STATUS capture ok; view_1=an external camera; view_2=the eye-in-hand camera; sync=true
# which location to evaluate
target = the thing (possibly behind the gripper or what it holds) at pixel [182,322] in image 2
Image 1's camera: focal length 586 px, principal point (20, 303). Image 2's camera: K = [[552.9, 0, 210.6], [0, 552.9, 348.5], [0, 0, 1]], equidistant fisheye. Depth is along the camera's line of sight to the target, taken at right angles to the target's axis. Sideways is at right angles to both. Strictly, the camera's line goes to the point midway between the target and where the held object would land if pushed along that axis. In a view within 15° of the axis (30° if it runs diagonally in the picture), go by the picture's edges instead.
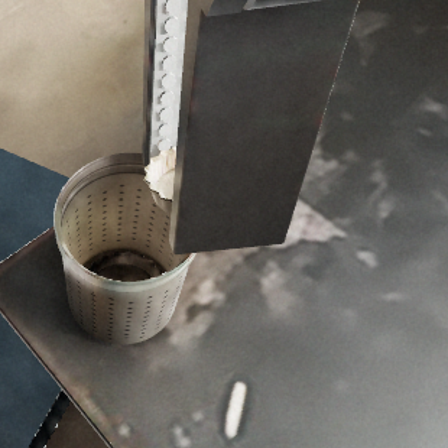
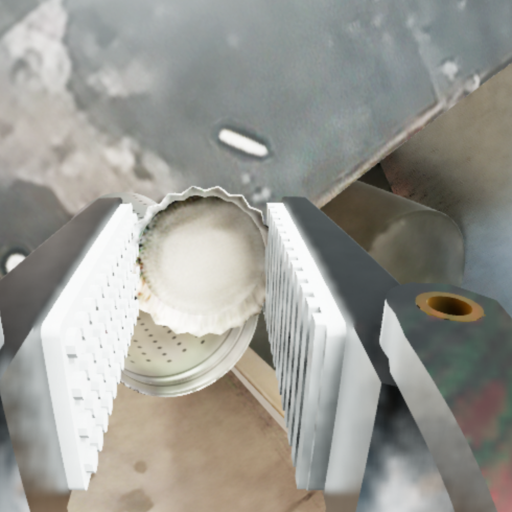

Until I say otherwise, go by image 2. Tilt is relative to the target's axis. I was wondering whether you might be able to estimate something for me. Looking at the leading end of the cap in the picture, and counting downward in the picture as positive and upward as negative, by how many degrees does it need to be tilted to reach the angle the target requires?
+18°
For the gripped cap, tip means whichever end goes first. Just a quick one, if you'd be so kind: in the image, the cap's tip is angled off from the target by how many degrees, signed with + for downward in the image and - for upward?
-18°
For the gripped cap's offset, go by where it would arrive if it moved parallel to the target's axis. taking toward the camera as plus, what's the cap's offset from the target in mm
+12.8 mm
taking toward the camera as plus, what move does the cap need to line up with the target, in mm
-12.8 mm
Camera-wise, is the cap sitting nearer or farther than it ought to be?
nearer
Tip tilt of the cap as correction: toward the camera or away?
As correction, the tip should be tilted 17° toward the camera.
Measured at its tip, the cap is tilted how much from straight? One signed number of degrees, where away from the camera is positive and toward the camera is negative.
+17°
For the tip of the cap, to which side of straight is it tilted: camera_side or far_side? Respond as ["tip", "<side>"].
["tip", "far_side"]
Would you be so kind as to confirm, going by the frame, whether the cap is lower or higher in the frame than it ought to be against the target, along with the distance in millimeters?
Higher, 12.6 mm
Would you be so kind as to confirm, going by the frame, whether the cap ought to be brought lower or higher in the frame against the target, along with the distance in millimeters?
Lower, 12.6 mm
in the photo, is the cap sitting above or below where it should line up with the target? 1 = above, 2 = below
1
